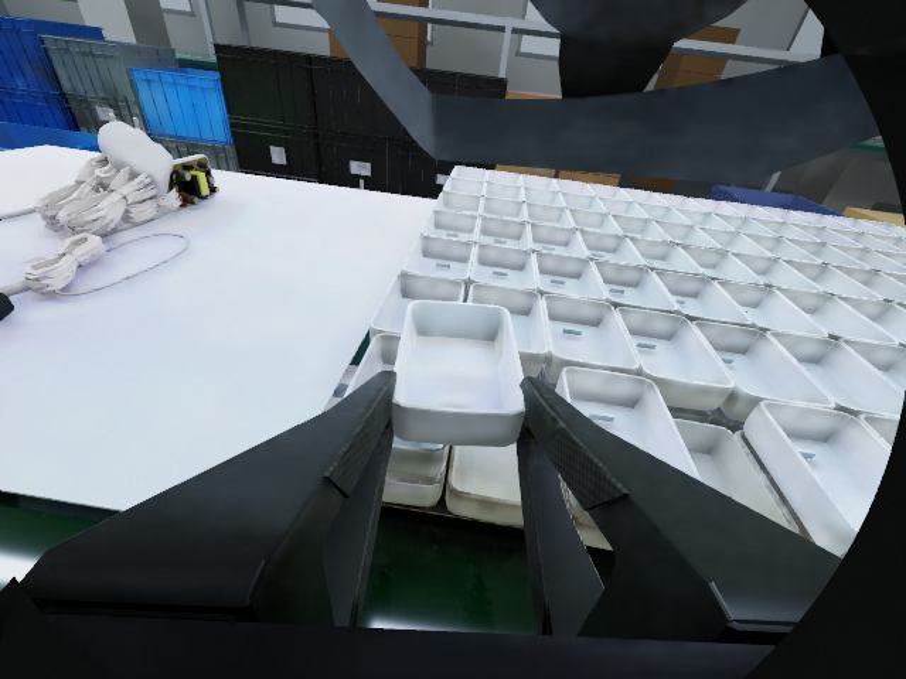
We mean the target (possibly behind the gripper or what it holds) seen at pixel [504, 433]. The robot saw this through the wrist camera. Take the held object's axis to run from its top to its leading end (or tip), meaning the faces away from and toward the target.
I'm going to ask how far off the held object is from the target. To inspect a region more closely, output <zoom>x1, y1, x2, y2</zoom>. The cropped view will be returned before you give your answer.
<zoom>200, 209, 670, 679</zoom>
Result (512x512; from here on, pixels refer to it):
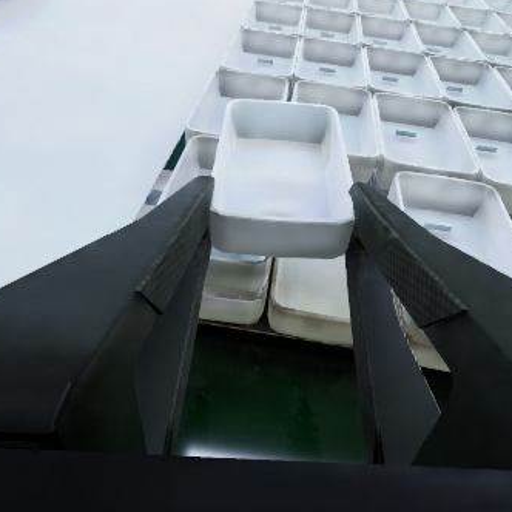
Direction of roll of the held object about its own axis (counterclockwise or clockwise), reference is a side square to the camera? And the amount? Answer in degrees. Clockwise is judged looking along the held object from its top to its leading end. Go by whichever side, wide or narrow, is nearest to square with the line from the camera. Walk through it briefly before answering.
Across its leading end, its midline runs from [225, 189] to [330, 196]
Square to the camera, that would run from [225, 187] to [330, 198]
So it's rolled about 4° counterclockwise
Final answer: counterclockwise, 4 degrees
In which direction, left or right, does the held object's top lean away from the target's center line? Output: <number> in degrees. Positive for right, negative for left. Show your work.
Leading end at [278, 192]
10 mm back along its center line: [280, 168]
If it were straight, that would be at [281, 169]
The difference has a component of 0.7 px left
At about 3.2 px/mm, that's 0.7 / 3.2 = 0.2 mm
Its top leans asin(0.2 / 10) = 1° that way, so its leading end points right
Final answer: -1
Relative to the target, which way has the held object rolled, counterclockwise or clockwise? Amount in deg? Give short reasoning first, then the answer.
Across its leading end, its midline runs from [225, 189] to [330, 196]
Matched to the target, that would run from [226, 185] to [330, 200]
So it's rolled about 6° counterclockwise
Final answer: counterclockwise, 6 degrees
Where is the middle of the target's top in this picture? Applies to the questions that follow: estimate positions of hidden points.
[331, 243]
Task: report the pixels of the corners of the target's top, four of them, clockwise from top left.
[285, 181], [379, 195], [396, 331], [266, 309]
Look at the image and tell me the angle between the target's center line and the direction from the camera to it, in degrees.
43 degrees
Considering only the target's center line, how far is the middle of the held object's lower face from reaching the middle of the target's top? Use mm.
22.5 mm
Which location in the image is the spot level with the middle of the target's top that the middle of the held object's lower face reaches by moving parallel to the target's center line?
[271, 239]
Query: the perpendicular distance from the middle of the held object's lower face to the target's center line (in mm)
21.8 mm
